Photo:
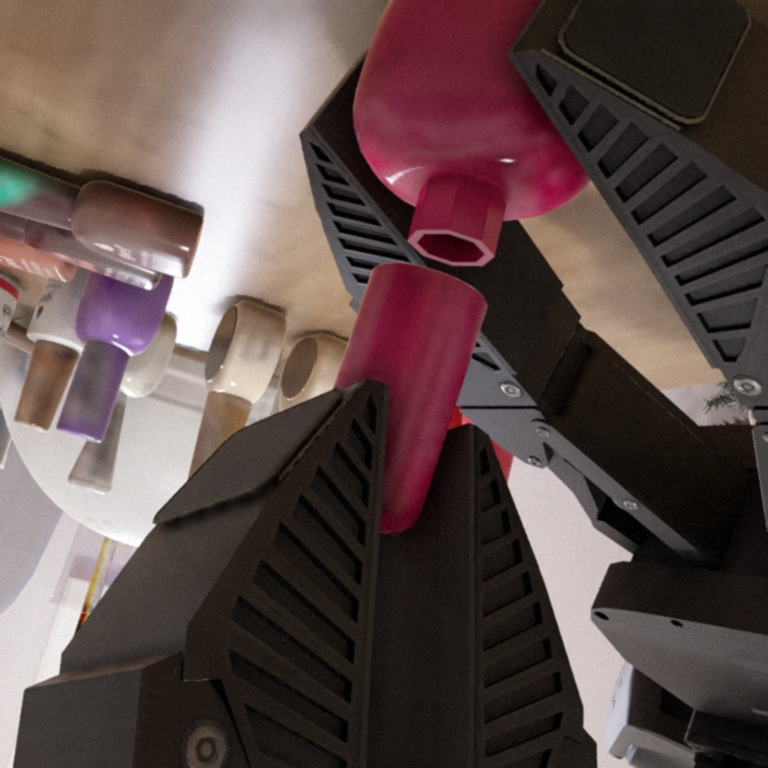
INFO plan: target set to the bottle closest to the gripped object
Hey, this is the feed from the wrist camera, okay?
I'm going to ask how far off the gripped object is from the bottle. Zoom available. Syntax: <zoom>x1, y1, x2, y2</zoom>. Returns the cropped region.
<zoom>230, 140, 570, 480</zoom>
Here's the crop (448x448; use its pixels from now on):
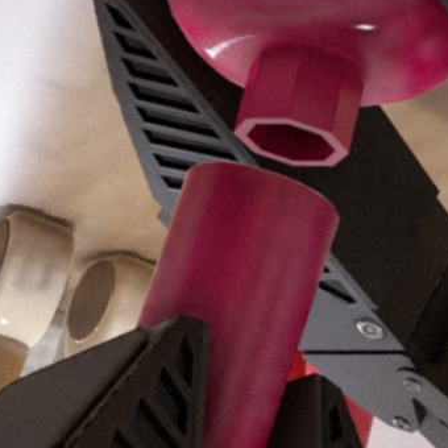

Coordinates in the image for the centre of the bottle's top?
(290, 143)

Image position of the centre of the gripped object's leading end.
(264, 192)

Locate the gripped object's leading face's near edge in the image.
(269, 169)

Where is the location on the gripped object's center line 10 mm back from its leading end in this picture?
(237, 274)

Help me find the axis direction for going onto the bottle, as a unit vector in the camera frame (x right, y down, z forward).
[0.24, -0.94, 0.23]

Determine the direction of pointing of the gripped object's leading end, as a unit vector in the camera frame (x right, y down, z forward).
[0.31, -0.94, 0.16]

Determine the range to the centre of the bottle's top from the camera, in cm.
14.3 cm

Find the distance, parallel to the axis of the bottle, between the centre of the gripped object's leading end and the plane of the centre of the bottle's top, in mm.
7.5 mm

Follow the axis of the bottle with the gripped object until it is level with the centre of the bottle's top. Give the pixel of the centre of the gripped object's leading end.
(279, 132)

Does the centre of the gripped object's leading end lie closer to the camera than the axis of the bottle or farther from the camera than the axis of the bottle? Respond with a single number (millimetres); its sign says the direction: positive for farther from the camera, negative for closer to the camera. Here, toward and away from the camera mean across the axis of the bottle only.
-2.5

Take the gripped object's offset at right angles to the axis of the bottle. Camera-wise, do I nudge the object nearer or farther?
farther

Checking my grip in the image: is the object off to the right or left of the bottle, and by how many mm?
Left, 1.6 mm

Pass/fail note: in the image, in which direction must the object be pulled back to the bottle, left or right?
Right

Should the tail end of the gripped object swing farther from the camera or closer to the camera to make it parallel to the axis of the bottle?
closer

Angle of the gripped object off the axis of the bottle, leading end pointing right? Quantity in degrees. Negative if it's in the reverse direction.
4

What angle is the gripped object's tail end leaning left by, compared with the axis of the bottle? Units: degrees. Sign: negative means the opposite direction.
4
